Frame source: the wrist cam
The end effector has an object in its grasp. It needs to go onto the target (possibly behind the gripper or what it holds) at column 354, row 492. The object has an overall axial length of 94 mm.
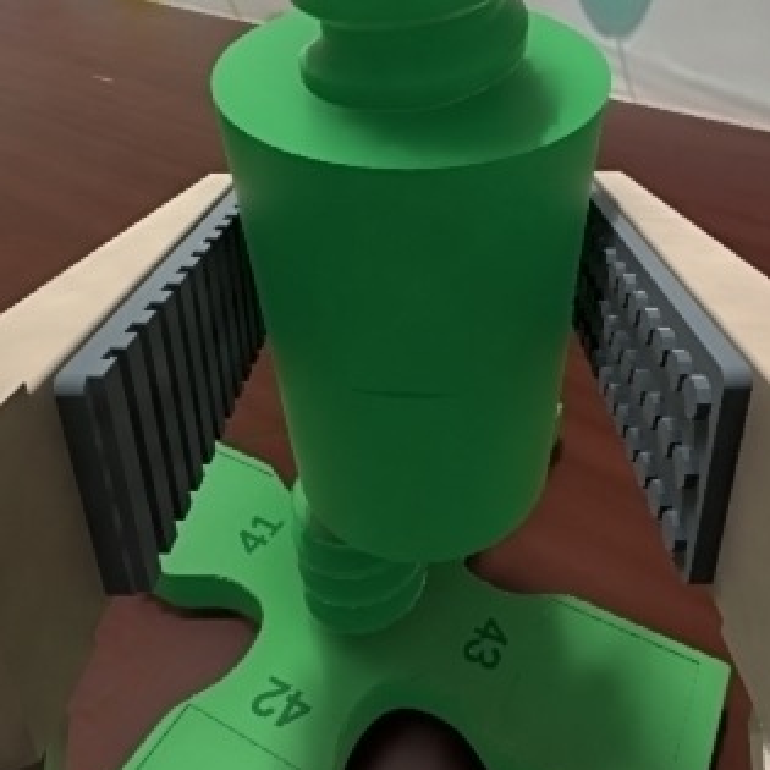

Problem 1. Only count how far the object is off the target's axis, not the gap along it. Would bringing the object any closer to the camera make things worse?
No
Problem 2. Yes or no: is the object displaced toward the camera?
No
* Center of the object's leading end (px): [423, 449]
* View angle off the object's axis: 37°
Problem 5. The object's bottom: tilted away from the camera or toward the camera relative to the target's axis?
Away
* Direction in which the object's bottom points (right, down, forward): [-0.01, 0.72, 0.69]
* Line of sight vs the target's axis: 41°
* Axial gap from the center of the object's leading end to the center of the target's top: 7.1 mm
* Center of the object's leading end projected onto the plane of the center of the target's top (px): [424, 477]
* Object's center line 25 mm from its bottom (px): [420, 344]
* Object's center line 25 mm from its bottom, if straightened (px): [421, 332]
